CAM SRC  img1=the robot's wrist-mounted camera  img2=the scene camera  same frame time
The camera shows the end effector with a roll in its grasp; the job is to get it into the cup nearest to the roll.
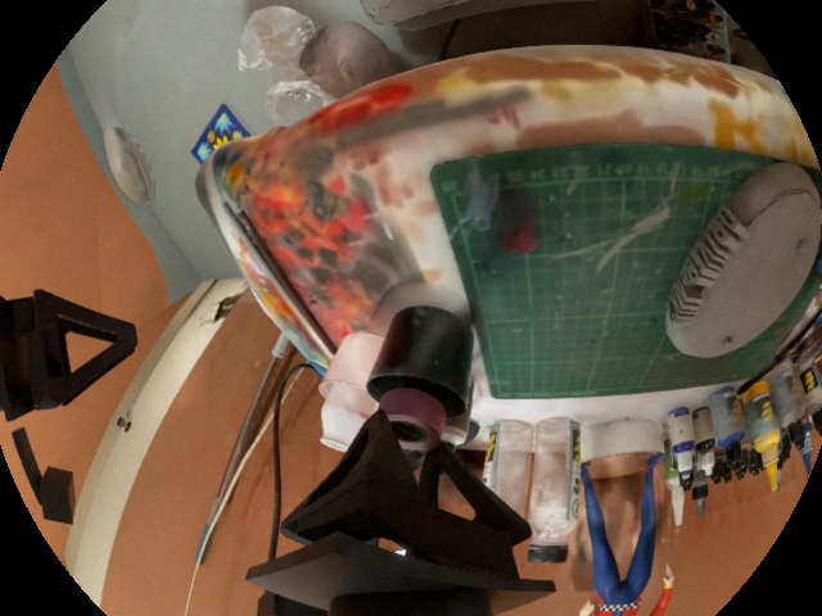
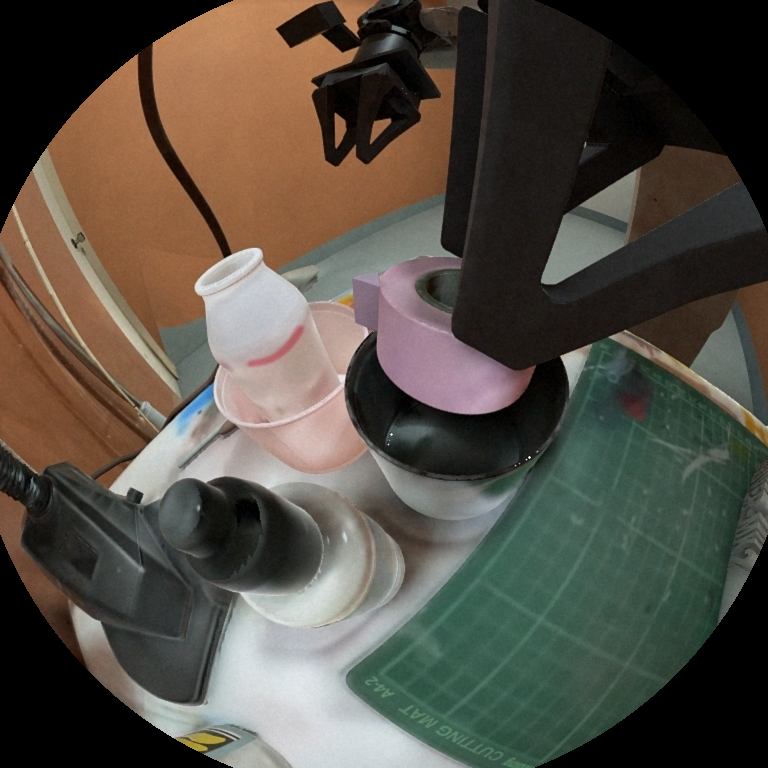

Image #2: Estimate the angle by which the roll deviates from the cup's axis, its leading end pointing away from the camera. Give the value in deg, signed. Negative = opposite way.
-8
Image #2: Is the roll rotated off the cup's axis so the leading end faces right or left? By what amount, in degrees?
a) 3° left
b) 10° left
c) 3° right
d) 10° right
b
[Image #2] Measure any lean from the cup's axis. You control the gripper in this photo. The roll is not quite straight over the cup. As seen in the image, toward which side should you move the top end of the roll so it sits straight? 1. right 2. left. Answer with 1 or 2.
2
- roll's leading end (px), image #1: [413, 409]
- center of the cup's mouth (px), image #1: [415, 400]
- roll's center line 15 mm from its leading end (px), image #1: [407, 429]
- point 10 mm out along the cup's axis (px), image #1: [411, 414]
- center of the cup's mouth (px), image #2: [457, 367]
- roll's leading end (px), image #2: [456, 352]
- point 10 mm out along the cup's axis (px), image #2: [457, 341]
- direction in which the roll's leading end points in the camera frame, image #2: [-0.01, 0.71, 0.70]
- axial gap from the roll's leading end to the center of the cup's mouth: 6.1 mm
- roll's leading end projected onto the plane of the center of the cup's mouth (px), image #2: [456, 368]
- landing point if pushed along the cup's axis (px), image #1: [415, 400]
